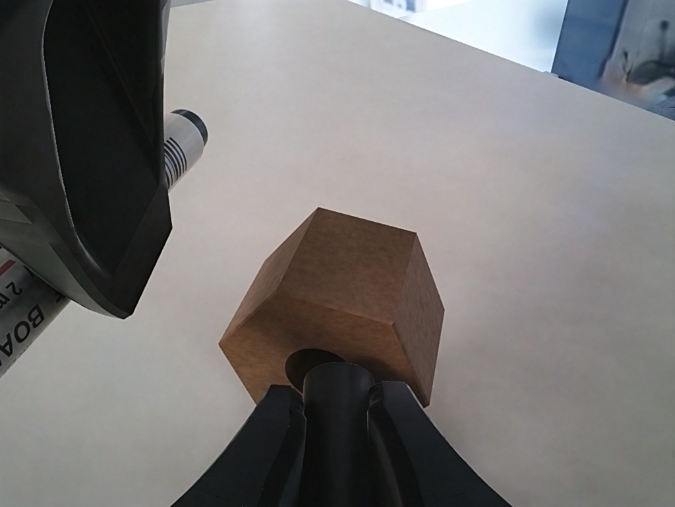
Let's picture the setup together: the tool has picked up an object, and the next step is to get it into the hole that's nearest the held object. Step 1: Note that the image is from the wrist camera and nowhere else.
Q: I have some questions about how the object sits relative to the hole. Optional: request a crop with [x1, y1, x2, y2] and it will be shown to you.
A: [150, 197, 460, 507]
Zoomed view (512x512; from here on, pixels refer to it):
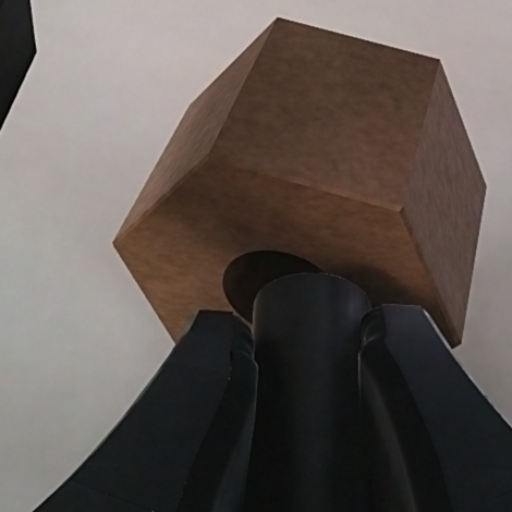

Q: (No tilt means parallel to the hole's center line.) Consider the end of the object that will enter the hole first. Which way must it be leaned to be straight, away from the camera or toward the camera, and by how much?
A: Away from the camera, 5°

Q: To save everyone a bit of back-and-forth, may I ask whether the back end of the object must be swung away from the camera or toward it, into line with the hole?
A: Toward

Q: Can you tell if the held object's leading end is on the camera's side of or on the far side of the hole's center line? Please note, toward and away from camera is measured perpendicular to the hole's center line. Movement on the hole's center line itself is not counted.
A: Camera's side

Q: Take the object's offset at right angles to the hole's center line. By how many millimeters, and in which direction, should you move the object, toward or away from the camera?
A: 7.3 mm away from the camera

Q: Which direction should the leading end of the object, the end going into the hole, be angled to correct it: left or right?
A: right

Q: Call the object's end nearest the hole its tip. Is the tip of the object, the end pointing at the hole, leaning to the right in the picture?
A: No
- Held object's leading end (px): (312, 305)
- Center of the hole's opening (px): (282, 295)
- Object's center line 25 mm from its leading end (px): (309, 506)
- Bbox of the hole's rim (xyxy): [222, 250, 343, 338]
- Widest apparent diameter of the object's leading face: 117 px
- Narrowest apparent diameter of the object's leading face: 66 px
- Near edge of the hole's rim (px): (295, 255)
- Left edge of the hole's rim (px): (223, 275)
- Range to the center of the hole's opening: 13.7 cm
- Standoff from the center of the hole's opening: 6.0 mm
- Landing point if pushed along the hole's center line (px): (323, 270)
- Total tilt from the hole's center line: 15 degrees
